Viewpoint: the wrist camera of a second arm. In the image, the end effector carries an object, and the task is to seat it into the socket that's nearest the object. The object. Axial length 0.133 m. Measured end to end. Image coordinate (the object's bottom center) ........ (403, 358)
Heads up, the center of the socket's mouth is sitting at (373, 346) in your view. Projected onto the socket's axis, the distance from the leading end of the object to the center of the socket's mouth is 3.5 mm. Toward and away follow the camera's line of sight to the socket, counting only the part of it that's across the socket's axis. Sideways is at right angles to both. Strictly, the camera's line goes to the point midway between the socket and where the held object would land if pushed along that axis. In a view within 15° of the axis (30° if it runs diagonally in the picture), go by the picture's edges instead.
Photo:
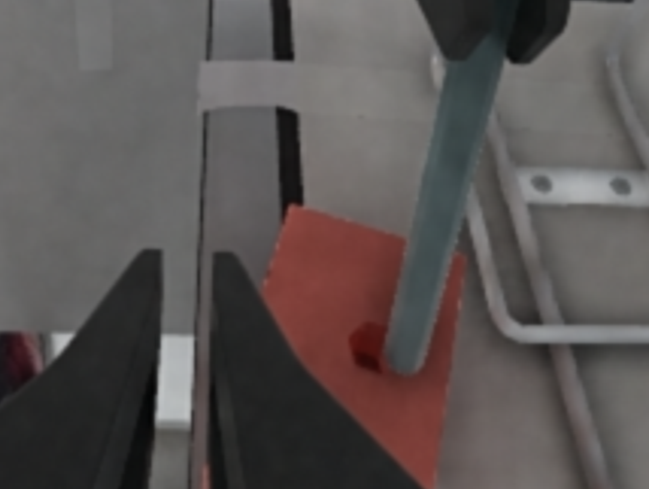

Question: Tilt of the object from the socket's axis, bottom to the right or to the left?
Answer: Right
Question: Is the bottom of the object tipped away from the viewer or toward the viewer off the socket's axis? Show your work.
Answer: If it were straight, the object would be seen about 25° from end-on
It's seen about 39° from end-on
Its top leans 39 - 25 = 14° away from the viewer, so its bottom points toward the viewer
Answer: Toward
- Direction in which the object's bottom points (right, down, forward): [-0.05, 0.84, 0.54]
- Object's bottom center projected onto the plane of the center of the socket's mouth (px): (399, 364)
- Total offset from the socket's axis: 6.6 mm
